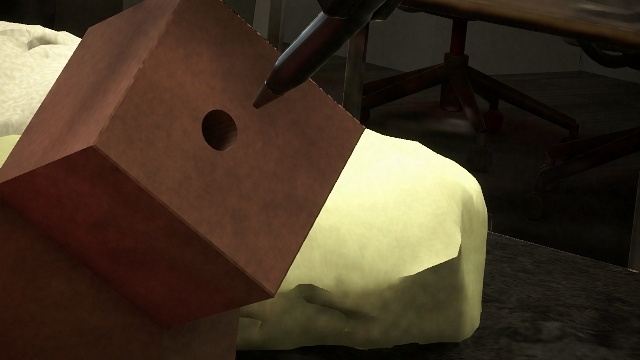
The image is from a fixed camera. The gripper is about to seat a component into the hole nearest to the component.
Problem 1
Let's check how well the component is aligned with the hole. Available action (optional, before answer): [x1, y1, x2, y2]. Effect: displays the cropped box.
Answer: [170, 10, 370, 210]
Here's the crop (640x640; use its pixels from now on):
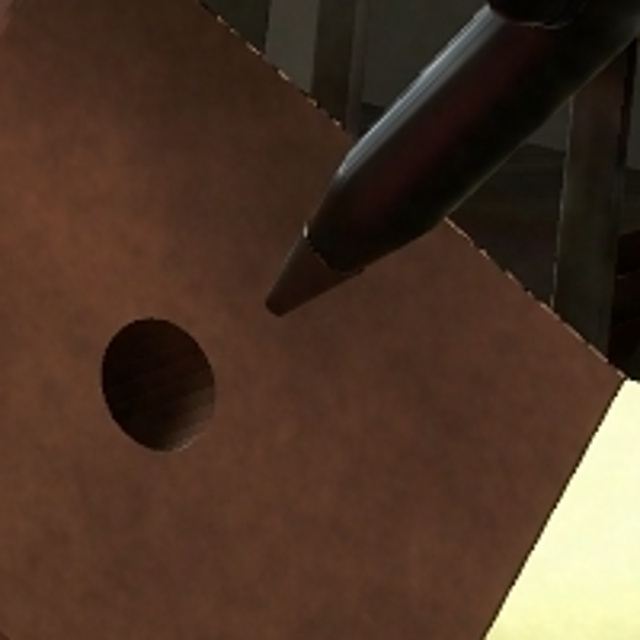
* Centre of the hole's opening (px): (158, 384)
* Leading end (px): (275, 306)
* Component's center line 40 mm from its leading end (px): (532, 47)
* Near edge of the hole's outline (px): (106, 405)
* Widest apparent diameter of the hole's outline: 137 px
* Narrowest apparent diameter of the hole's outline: 111 px
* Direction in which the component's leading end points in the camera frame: [-0.56, 0.52, 0.64]
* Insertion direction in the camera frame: [-0.57, 0.19, 0.80]
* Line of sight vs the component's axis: 50°
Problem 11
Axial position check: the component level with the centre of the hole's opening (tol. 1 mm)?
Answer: No
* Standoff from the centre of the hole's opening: 15 mm
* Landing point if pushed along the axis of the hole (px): (184, 342)
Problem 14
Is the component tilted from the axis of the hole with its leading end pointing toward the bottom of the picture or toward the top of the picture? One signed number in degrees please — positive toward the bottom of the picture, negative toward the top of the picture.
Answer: 18
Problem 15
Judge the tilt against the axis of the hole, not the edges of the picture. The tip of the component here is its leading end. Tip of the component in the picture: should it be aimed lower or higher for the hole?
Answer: higher
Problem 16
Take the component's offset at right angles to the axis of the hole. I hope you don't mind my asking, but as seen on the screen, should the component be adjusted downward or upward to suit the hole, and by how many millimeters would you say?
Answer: Downward, 3 mm
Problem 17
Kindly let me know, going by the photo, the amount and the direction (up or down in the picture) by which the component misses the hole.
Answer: Up, 3 mm
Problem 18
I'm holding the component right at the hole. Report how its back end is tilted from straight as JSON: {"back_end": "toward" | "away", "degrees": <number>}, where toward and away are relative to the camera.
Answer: {"back_end": "away", "degrees": 11}
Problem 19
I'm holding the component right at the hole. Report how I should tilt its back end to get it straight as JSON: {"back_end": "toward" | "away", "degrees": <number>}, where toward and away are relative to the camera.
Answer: {"back_end": "toward", "degrees": 11}
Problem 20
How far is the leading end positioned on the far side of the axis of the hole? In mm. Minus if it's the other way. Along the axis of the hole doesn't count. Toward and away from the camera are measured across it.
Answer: 4
